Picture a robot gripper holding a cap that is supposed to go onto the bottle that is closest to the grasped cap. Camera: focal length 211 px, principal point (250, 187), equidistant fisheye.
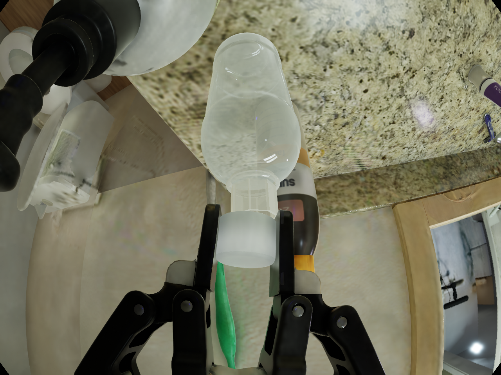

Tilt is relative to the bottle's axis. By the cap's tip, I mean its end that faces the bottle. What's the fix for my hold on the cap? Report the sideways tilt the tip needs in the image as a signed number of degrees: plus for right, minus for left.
-5°

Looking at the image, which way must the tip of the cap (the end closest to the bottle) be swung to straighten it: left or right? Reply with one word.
left

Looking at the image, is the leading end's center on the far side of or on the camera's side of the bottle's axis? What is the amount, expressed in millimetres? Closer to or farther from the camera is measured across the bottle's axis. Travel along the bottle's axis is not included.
far side, 1.5 mm

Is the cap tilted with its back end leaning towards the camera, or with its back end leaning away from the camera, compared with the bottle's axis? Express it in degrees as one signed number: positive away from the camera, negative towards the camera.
-6

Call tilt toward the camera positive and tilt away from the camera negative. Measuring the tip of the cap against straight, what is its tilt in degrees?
-6°
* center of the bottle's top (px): (254, 218)
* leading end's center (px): (247, 224)
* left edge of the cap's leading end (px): (218, 222)
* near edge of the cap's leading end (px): (246, 210)
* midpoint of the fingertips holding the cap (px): (248, 215)
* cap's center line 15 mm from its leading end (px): (245, 253)
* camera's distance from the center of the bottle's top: 10.3 cm
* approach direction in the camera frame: [-0.04, -0.88, 0.47]
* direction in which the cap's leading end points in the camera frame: [0.05, -0.83, 0.56]
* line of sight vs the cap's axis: 66°
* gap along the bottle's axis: 2.6 mm
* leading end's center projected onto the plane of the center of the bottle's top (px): (247, 219)
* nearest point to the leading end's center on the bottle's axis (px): (254, 223)
